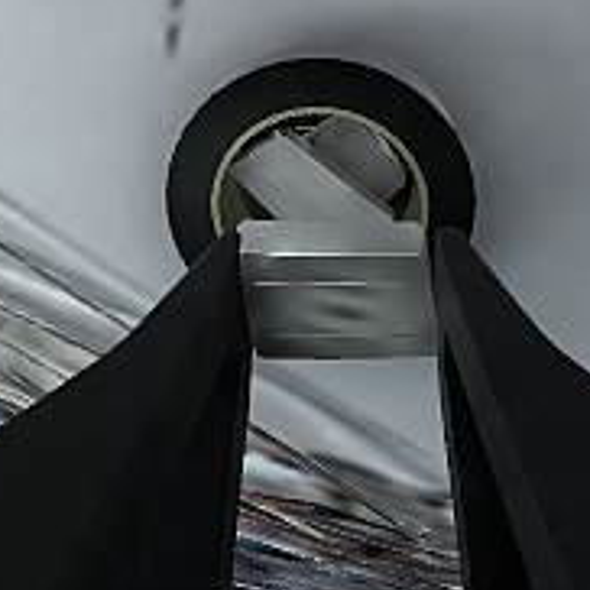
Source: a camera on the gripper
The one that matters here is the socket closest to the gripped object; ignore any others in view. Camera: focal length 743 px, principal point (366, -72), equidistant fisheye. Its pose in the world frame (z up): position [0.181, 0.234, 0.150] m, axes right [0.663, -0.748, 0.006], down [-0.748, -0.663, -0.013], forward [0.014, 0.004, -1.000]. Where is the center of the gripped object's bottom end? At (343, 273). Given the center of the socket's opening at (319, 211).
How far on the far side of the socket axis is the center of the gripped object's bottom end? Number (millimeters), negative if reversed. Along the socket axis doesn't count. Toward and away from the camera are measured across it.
-0.7

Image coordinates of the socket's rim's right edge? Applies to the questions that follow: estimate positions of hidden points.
(421, 221)

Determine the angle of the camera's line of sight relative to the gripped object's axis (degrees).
39°

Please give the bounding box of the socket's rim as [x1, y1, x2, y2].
[219, 113, 422, 299]

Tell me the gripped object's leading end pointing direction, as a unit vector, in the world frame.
[0.16, 0.15, -0.98]

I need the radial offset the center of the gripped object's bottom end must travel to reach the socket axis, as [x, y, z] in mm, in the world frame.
[-3.4, 3.6, 0.0]

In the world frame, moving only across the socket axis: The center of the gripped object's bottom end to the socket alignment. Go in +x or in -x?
-x

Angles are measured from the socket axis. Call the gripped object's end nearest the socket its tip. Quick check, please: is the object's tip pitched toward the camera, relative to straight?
Yes

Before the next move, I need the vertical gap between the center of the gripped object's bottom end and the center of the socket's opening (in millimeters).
26.4 mm

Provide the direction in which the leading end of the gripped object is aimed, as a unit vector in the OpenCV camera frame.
[-0.01, -0.21, 0.98]

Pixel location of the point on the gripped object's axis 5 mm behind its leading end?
(342, 294)

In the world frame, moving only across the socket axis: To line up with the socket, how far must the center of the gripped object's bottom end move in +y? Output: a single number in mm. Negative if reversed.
3.6

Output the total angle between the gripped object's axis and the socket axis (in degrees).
13°
